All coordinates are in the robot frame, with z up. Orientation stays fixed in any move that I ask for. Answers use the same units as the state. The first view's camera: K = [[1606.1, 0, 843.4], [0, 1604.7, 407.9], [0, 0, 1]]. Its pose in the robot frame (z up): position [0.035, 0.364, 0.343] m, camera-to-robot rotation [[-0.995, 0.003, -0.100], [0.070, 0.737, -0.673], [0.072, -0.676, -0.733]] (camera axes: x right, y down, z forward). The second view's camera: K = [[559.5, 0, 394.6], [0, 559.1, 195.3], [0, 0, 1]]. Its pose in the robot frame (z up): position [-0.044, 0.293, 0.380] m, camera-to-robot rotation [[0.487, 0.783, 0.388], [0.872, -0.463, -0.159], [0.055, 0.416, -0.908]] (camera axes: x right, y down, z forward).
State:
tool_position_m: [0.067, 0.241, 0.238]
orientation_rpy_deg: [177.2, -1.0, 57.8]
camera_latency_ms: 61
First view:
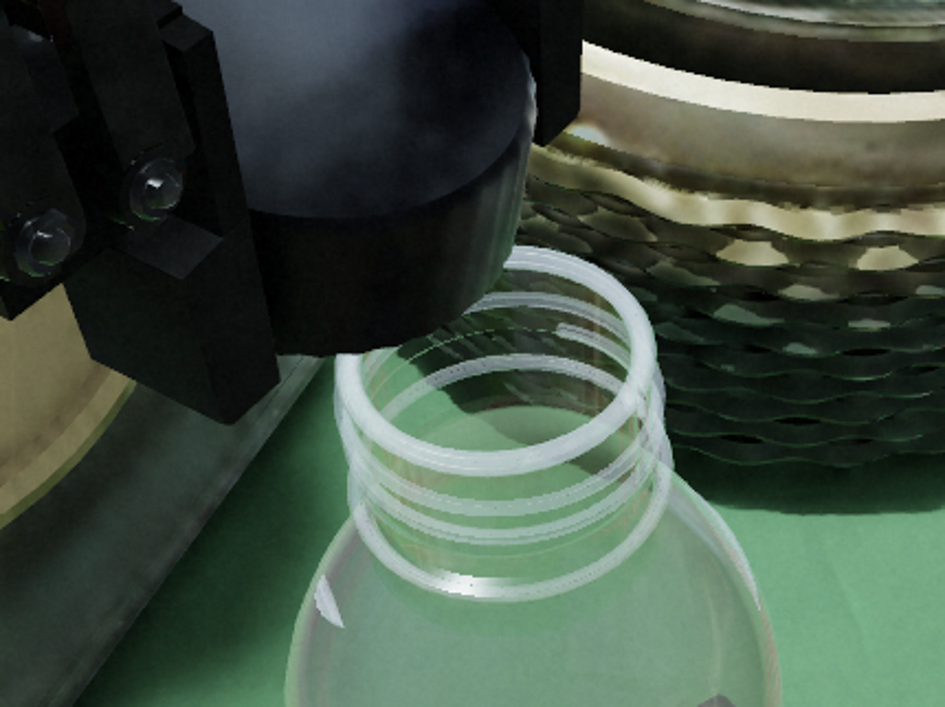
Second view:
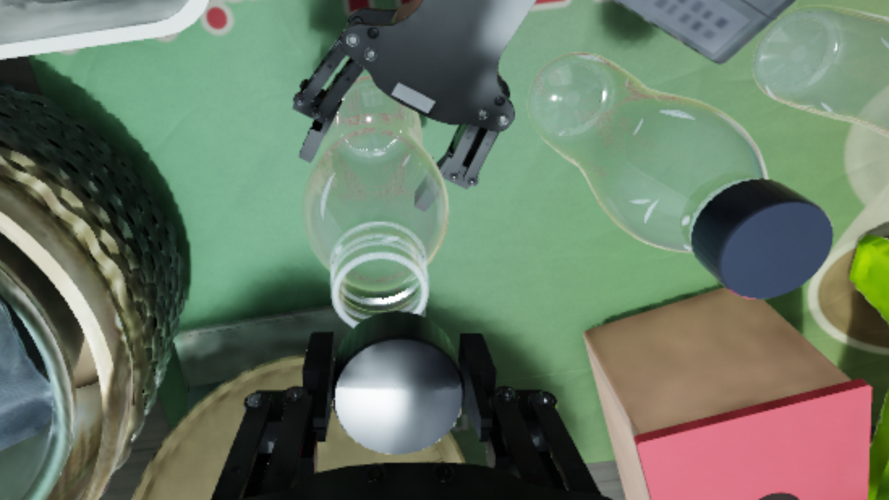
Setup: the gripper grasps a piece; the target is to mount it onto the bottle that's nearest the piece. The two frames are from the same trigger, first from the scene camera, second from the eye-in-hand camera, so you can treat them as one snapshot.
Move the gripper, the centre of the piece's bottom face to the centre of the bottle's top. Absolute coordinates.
[0.050, 0.245, 0.221]
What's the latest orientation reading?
[177.2, -1.0, 57.8]
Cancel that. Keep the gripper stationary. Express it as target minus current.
[0.000, 0.000, 0.000]
